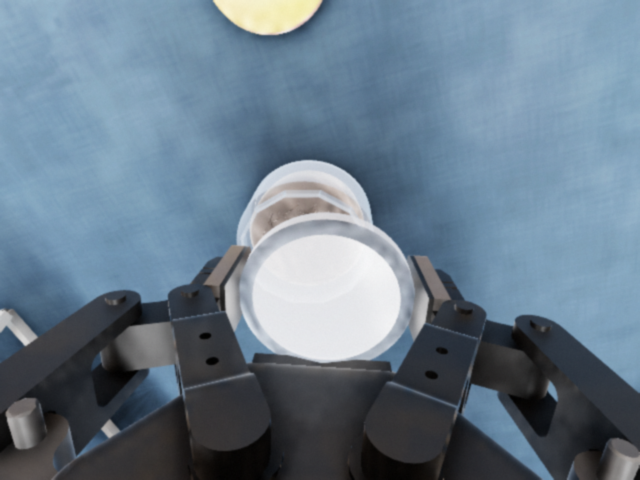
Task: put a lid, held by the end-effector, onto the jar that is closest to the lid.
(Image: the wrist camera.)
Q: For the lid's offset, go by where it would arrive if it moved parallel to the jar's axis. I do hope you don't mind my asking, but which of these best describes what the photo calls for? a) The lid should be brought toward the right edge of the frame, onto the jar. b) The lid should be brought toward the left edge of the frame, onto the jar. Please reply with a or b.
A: b
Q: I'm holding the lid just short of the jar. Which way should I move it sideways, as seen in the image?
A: Left.
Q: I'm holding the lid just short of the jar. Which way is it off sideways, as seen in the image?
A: Right.
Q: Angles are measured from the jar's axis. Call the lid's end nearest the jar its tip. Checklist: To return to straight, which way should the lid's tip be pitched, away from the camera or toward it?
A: The tip should be pitched 4° toward the camera.
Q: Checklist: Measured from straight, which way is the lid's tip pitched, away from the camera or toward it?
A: The tip is pitched 4° away from the camera.
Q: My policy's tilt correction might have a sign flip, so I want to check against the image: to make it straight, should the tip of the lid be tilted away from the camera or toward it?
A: The tip should be tilted toward the camera.
